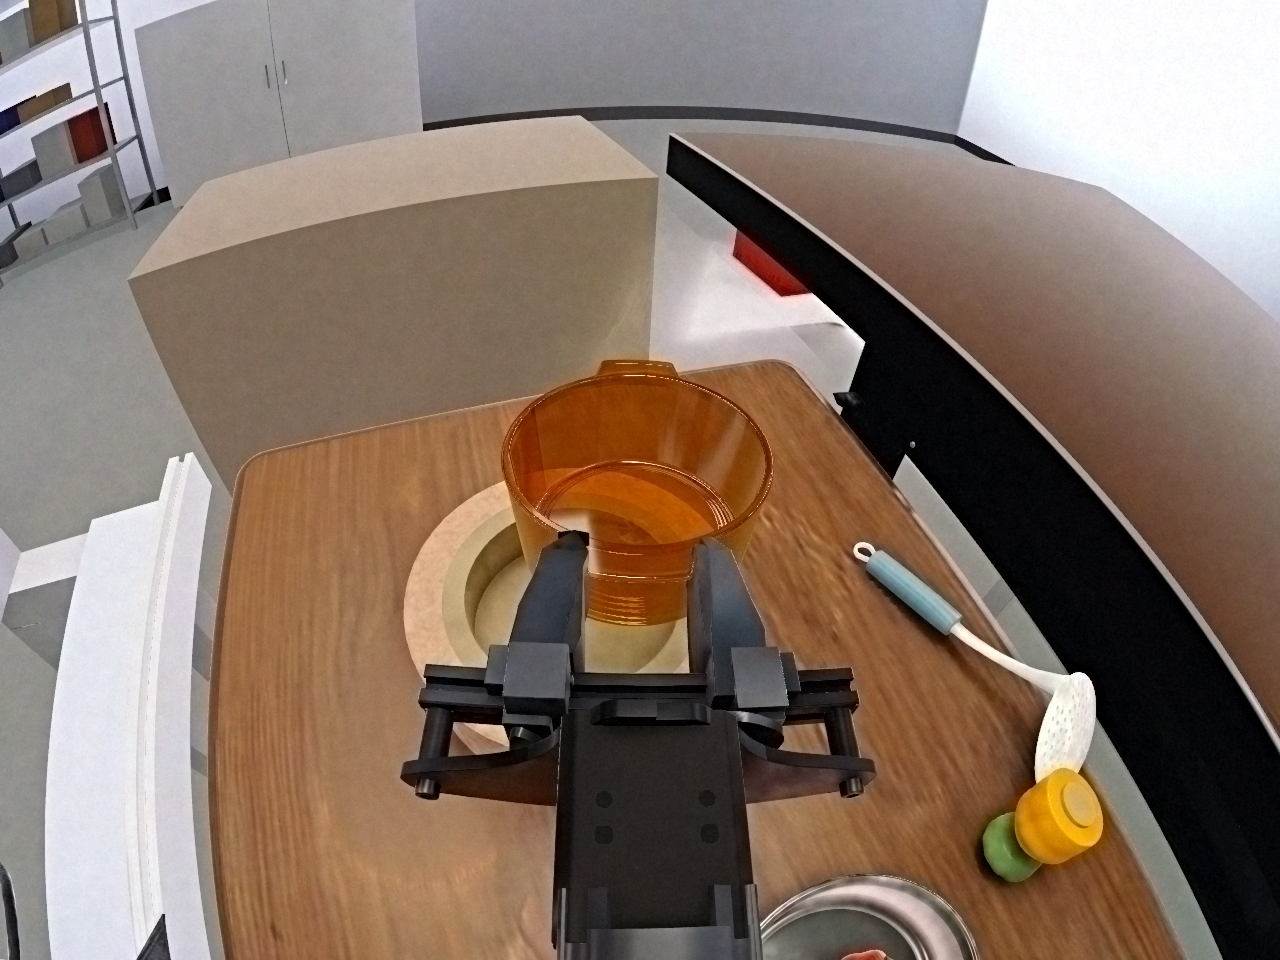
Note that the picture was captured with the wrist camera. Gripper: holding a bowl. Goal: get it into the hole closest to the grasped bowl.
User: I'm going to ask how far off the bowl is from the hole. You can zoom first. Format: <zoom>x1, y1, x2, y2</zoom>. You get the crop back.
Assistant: <zoom>330, 170, 960, 800</zoom>
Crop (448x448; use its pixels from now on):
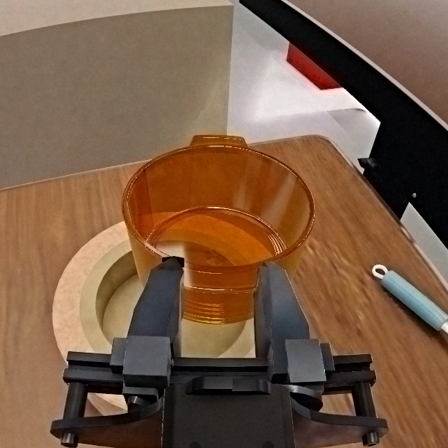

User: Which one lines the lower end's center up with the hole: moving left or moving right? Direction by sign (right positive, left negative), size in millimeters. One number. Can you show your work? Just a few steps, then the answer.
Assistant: Lower end at (215,259), hole at (172,298)
Gap along the axis ≈ 27.1 mm
Pushed straight in, it lands at (213,289)
Its miss has a component of 41.2 px right
Scale that way ≈ 1.85 px/mm
Offset = 41.2 / 1.85 = 22.3 mm
So: -22.3

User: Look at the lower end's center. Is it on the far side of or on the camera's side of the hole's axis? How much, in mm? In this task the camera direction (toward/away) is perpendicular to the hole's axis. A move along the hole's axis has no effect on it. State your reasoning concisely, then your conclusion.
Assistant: Lower end at (215,259), hole at (172,298)
Gap along the axis ≈ 27.1 mm
Pushed straight in, it lands at (213,289)
Its miss has a component of 9.7 px away from the camera
Scale that way ≈ 1.54 px/mm
Offset = 9.7 / 1.54 = 6.3 mm
So: far side, 6.3 mm

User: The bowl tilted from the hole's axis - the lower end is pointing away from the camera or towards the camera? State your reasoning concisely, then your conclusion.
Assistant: If it were straight, the bowl would be seen about 38° from end-on
It's seen about 42° from end-on
Its upper end leans 42 - 38 = 4° away from the camera, so its lower end points towards the camera
So: towards
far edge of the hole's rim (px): (174,240)
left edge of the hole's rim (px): (96,296)
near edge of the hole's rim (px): (169,370)
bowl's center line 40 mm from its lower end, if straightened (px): (220,201)
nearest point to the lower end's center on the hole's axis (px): (170,268)
